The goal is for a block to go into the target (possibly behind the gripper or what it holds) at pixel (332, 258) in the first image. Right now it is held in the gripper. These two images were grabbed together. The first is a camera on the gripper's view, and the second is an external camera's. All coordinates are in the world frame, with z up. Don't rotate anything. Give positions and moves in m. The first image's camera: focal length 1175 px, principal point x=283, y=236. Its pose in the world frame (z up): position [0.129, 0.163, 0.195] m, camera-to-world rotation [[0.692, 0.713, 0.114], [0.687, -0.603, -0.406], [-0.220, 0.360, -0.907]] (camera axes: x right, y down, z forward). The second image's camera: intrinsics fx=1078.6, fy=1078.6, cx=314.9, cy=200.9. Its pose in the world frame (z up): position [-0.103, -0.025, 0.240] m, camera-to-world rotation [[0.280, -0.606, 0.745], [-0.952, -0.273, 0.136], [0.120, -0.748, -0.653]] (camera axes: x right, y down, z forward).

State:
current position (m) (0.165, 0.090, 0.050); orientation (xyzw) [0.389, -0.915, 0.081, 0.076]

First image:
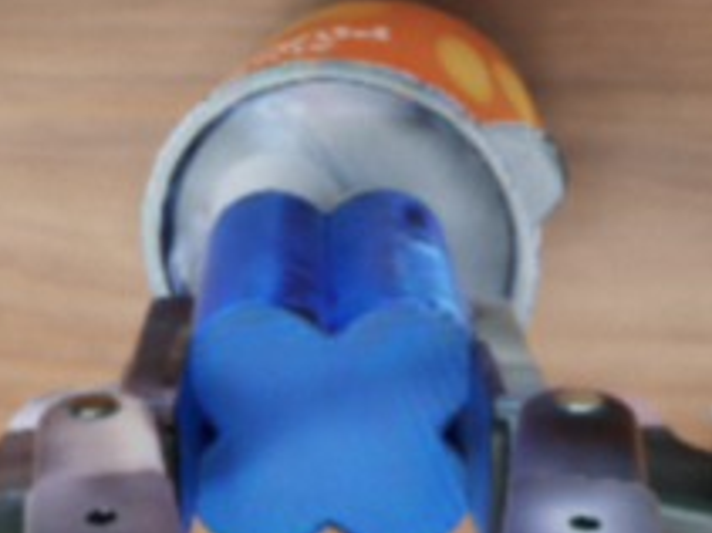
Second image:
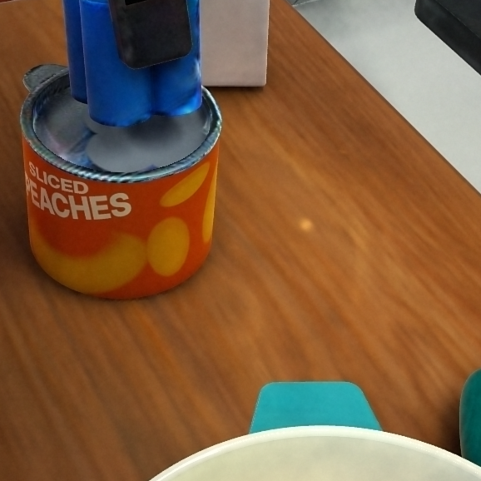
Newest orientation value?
[0.389, -0.915, 0.081, 0.076]

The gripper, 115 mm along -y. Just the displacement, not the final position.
(0.000, -0.115, 0.000)

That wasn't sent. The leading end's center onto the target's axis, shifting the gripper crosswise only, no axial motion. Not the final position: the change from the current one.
(-0.003, 0.003, 0.000)
